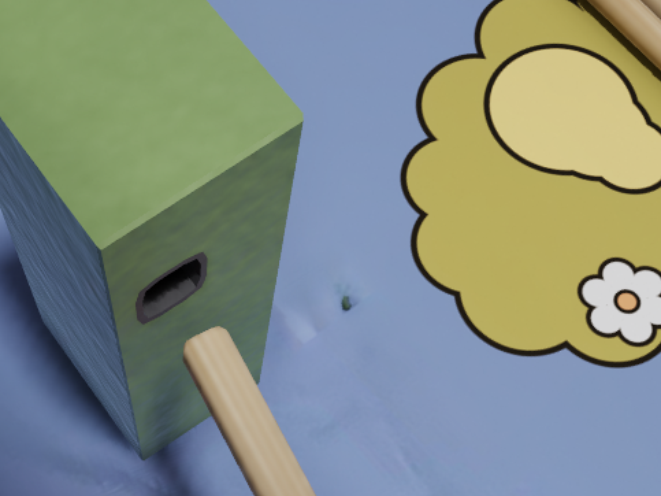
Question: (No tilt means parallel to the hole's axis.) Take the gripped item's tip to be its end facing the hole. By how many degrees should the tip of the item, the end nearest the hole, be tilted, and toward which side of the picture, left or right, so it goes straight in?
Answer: 9° to the left
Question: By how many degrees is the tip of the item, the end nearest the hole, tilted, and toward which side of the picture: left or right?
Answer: 9° to the right
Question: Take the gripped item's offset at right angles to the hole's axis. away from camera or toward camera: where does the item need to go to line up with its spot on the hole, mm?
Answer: toward camera, 3.3 mm
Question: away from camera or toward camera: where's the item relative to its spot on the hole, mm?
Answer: away from camera, 3.3 mm
